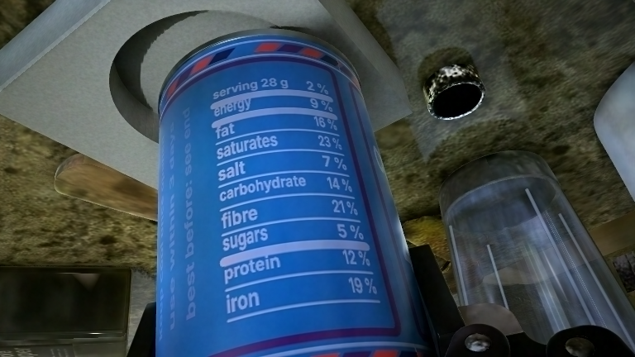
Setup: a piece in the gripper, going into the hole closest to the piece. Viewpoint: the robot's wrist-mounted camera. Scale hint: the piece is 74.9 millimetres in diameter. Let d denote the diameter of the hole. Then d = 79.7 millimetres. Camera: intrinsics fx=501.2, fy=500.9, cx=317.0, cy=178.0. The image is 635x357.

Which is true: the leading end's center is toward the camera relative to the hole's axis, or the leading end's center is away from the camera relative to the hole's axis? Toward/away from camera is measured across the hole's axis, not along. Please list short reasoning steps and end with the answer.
Leading end at [263, 109], hole at [218, 95]
Gap along the axis ≈ 12.9 mm
Pushed straight in, it lands at [260, 84]
Its miss has a component of 8.9 px toward the camera
Scale that way ≈ 1.81 px/mm
Offset = 8.9 / 1.81 = 4.9 mm
Answer: Toward

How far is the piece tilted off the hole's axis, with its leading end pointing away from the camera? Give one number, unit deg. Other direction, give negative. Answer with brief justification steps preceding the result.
If it were straight, the piece would be seen about 48° from end-on
It's seen about 47° from end-on
Its tail end leans 48 - 47 = 1° toward the camera, so its leading end points away from the camera
Answer: 1

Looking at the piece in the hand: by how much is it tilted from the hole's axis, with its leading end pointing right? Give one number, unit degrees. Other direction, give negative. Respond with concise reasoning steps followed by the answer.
Leading end at [263, 109]
50 mm back along its center line: [279, 225]
If it were straight, that would be at [274, 227]
The difference has a component of 5.0 px right
At about 3.14 px/mm, that's 5.0 / 3.14 = 1.6 mm
Its tail end leans asin(1.6 / 50) = 2° that way, so its leading end points left
Answer: -2
